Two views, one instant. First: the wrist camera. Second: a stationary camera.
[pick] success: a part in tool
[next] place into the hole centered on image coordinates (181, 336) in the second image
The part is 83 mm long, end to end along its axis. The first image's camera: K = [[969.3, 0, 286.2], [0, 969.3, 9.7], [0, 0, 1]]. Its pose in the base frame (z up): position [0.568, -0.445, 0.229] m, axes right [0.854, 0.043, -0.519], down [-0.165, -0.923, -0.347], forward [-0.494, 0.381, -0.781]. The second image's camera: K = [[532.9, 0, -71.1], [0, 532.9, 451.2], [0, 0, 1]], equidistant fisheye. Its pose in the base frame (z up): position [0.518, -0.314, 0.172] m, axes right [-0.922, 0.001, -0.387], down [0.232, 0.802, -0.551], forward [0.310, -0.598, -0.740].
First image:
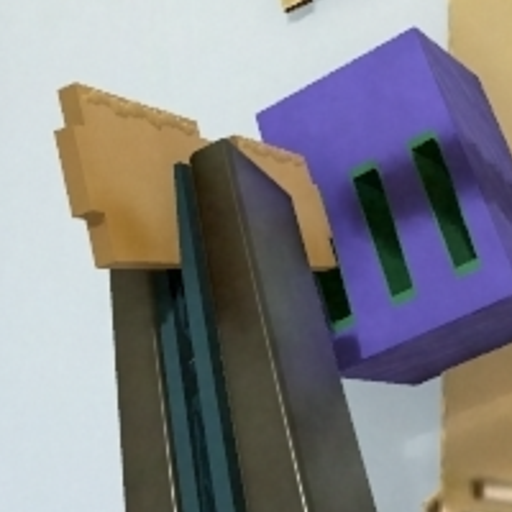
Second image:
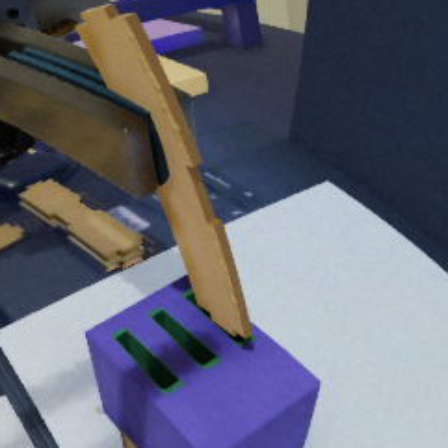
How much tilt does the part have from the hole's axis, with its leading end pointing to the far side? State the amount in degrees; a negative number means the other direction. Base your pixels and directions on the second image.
-4
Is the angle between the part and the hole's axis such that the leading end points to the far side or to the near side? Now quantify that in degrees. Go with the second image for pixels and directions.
near side, 4 degrees
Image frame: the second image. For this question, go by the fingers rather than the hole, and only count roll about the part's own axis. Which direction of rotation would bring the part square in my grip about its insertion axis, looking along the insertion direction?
Counterclockwise
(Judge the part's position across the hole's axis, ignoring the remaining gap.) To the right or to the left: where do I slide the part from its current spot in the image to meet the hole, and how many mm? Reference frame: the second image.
To the left, 12.3 mm
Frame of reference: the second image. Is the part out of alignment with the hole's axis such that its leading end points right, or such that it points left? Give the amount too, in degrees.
right, 13 degrees
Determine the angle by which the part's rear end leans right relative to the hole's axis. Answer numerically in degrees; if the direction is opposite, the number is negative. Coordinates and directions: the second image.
-13
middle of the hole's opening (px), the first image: [383, 229]
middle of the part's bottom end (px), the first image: [318, 213]
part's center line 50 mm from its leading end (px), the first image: [203, 193]
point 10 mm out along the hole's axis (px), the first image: [358, 219]
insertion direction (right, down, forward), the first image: [0.52, 0.35, 0.78]
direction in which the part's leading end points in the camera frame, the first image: [0.35, 0.24, 0.90]
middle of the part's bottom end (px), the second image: [226, 325]
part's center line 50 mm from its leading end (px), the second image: [166, 150]
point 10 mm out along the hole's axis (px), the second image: [179, 308]
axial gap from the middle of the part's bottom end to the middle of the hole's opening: 3.2 mm
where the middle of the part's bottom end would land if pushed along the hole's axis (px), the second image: [226, 334]
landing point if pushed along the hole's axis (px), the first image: [327, 216]
